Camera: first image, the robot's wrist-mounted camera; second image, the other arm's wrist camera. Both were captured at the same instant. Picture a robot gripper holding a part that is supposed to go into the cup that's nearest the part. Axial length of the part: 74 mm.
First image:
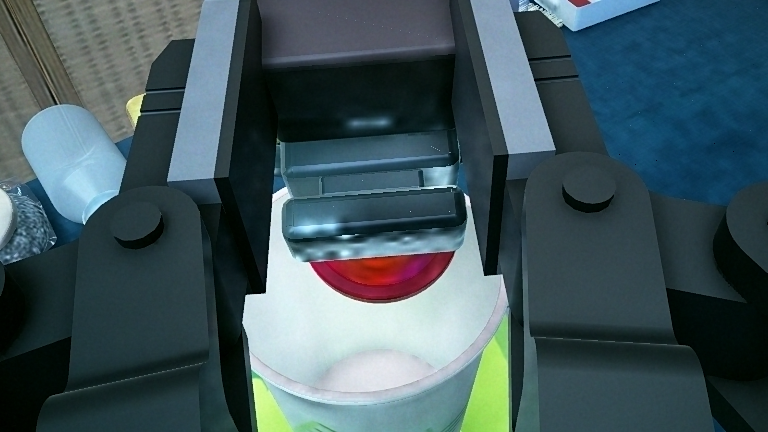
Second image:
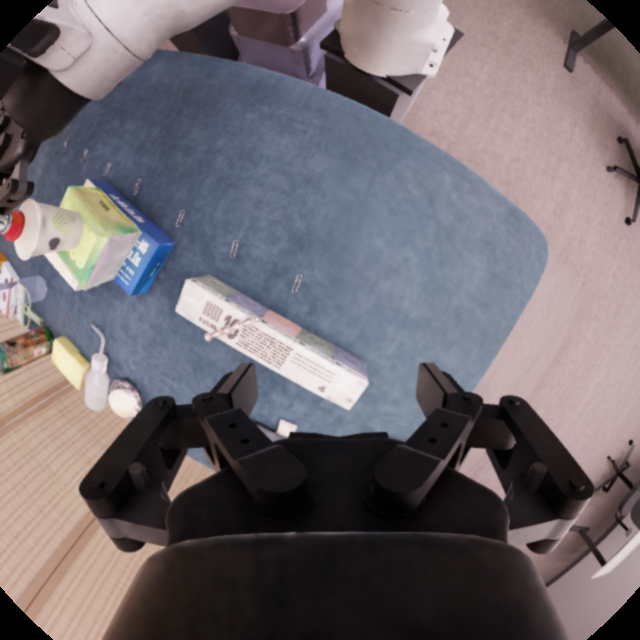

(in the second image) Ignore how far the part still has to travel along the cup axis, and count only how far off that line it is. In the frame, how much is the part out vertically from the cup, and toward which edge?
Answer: 4.1 mm, toward the top edge

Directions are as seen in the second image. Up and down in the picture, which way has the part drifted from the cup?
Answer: Up

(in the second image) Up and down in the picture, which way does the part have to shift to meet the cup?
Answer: Down

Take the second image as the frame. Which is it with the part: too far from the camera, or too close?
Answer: Too far from the camera, 3.9 mm.

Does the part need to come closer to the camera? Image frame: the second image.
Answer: Yes.

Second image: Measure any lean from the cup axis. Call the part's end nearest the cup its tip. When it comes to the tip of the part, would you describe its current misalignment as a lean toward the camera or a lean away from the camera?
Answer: Away

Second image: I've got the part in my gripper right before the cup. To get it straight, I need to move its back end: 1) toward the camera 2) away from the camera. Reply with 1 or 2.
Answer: 2

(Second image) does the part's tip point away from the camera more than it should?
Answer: yes

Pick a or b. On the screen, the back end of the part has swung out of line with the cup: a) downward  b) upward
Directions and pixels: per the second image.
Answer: b

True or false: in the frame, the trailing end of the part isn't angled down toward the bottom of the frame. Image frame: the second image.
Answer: True
